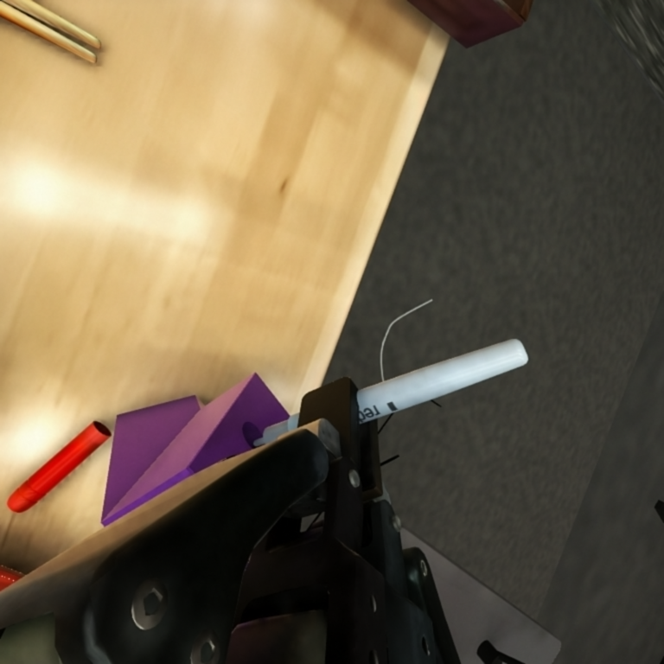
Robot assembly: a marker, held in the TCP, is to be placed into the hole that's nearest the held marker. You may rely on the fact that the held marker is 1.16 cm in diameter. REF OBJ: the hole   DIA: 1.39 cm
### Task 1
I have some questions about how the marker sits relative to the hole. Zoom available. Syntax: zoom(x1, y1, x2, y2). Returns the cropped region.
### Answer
zoom(190, 390, 290, 490)
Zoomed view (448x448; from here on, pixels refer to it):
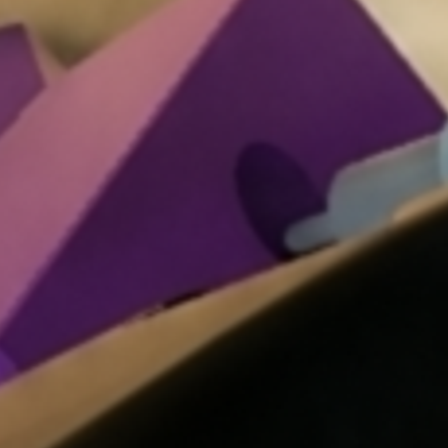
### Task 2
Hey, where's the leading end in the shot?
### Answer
(288, 241)
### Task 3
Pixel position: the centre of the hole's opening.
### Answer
(285, 206)
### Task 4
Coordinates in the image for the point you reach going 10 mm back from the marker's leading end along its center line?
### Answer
(371, 212)
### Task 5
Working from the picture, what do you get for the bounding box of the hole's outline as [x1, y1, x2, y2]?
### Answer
[235, 141, 332, 274]
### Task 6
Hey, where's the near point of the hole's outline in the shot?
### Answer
(251, 227)
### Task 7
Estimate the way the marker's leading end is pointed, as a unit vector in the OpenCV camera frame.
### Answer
[-0.83, 0.38, 0.40]
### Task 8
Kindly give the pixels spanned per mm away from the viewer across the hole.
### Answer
5.5
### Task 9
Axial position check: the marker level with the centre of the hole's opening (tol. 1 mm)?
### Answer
yes
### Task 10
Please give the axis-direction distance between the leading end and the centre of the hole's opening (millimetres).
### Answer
0.2
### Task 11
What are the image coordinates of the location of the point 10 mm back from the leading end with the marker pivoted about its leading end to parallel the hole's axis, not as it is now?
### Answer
(372, 189)
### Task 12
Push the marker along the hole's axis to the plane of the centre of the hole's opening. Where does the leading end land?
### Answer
(286, 242)
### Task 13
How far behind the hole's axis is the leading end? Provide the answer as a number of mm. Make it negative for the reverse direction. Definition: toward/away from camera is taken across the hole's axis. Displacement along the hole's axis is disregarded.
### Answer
-2.9
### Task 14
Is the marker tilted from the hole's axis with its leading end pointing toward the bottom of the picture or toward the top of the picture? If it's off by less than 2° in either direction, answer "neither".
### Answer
up
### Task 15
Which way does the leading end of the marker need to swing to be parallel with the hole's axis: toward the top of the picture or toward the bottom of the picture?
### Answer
down
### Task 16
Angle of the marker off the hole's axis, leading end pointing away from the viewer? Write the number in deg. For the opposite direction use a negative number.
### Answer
+11
